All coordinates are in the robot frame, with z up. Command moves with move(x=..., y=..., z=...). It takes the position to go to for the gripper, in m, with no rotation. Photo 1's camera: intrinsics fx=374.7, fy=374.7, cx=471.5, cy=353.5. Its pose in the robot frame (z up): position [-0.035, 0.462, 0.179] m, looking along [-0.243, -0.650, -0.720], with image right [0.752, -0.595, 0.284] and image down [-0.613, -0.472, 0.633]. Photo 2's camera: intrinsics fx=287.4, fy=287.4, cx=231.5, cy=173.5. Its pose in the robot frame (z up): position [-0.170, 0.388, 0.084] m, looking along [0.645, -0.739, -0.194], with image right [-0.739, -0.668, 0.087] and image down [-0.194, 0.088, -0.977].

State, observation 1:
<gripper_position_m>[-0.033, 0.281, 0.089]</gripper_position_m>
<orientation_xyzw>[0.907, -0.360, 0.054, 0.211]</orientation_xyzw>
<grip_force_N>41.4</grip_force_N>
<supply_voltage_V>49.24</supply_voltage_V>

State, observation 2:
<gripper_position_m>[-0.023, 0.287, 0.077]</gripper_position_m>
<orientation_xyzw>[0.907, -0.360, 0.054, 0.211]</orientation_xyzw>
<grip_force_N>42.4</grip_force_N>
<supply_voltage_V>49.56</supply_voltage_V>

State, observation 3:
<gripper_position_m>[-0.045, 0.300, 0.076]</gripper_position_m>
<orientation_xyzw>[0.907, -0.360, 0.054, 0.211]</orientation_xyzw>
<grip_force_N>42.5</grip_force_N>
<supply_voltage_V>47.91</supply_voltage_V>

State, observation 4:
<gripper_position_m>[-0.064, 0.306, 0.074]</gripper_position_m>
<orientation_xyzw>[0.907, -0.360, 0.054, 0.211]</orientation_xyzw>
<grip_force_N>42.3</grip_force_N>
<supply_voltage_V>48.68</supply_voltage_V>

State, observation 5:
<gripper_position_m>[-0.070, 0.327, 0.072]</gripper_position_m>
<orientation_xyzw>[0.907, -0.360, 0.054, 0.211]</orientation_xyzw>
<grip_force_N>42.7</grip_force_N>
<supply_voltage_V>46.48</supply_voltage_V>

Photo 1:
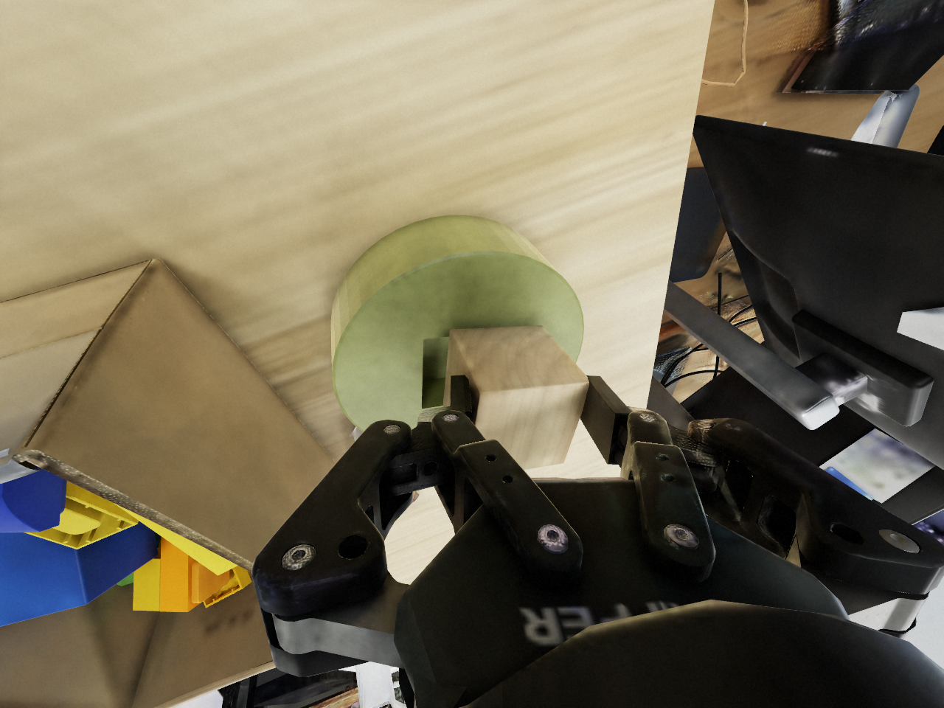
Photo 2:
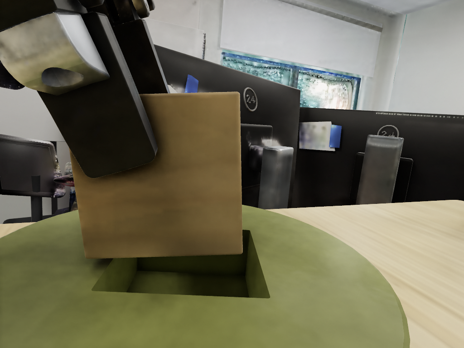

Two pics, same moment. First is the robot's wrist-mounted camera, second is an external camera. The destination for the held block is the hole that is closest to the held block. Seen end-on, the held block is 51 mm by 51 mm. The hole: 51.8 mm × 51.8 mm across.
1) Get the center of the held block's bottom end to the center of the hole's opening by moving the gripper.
move(x=-0.082, y=0.330, z=0.066)
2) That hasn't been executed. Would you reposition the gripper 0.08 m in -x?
move(x=-0.150, y=0.327, z=0.072)
